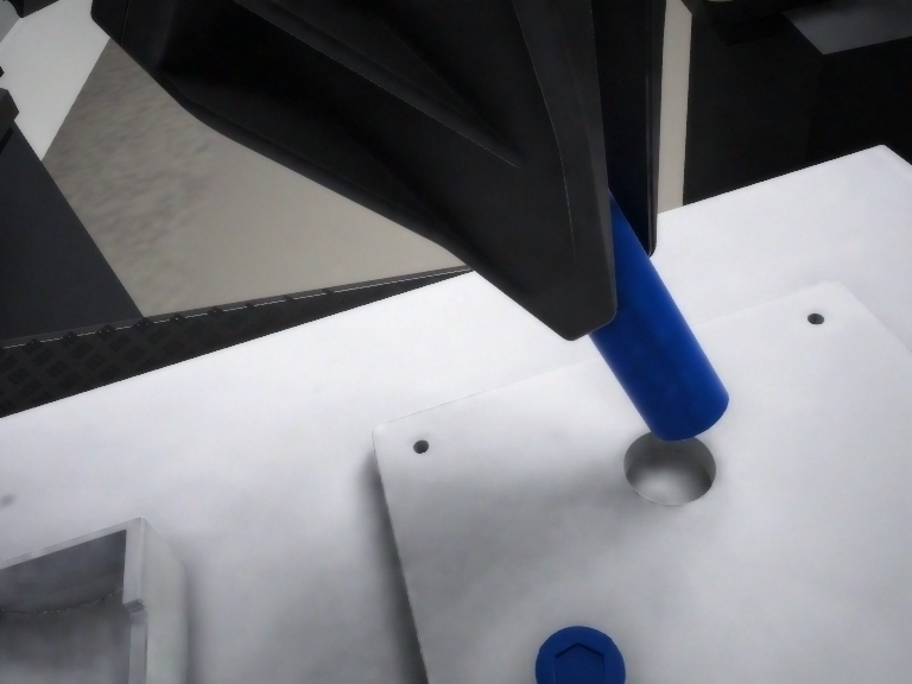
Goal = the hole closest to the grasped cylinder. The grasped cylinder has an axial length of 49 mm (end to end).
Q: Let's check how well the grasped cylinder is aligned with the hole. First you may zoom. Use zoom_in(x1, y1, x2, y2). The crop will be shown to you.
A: zoom_in(532, 260, 912, 640)
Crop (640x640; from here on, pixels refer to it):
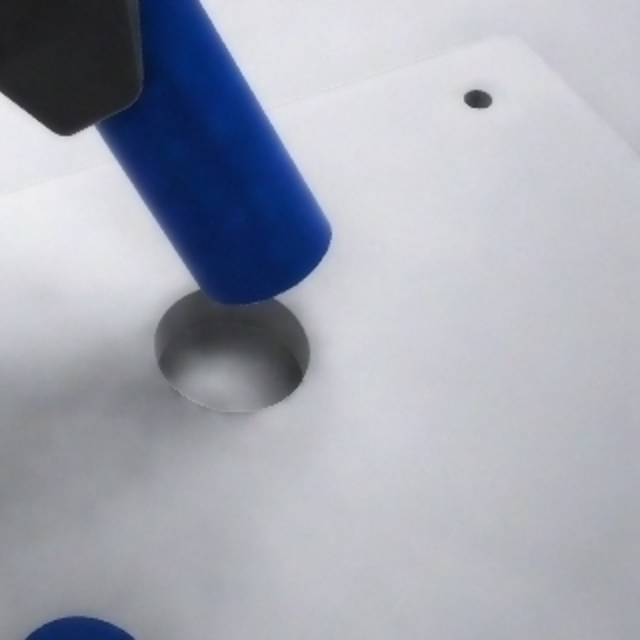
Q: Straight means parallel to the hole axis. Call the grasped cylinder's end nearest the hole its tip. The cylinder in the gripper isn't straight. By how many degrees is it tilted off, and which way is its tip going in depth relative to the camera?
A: 12°, tip toward the camera
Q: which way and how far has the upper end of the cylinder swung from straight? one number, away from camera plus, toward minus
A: +12°
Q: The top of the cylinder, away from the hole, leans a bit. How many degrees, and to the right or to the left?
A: 28° to the left
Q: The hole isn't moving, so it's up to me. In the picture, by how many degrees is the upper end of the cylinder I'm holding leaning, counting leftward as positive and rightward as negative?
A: 28°
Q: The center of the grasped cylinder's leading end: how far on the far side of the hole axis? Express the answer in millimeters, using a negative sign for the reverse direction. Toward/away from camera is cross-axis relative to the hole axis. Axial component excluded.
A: 6.1
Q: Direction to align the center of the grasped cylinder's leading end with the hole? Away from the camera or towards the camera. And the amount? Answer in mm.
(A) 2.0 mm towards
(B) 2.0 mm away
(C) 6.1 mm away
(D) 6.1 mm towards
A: D
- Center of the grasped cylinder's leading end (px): [264, 256]
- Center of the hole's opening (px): [230, 346]
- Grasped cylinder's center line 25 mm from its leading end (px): [159, 86]
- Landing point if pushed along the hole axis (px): [261, 305]
